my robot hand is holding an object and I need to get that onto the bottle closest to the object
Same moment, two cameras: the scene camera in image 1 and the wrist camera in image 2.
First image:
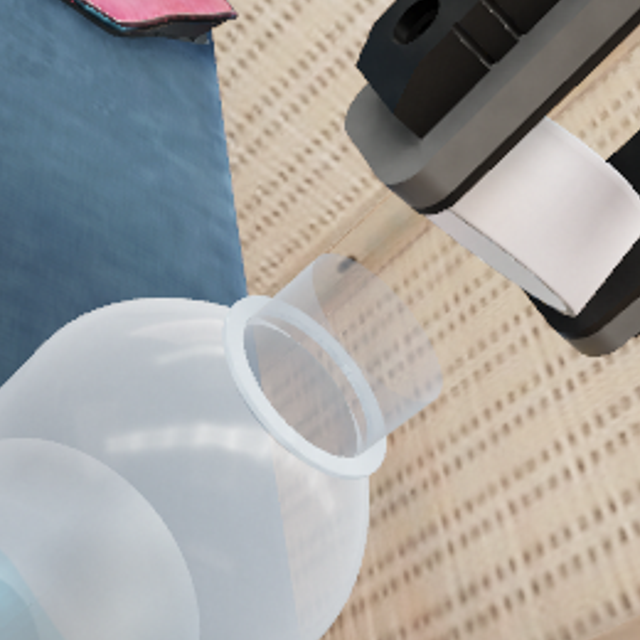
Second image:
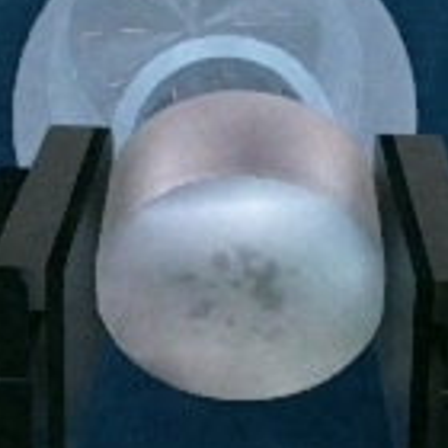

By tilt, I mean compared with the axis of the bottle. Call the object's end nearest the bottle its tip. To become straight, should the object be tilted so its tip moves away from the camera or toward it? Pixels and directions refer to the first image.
It should be tilted so its tip moves away from the camera.

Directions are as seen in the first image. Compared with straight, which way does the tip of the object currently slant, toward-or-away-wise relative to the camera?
Toward the camera

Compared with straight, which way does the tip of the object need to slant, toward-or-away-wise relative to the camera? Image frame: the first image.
Away from the camera

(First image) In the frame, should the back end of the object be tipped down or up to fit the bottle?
down
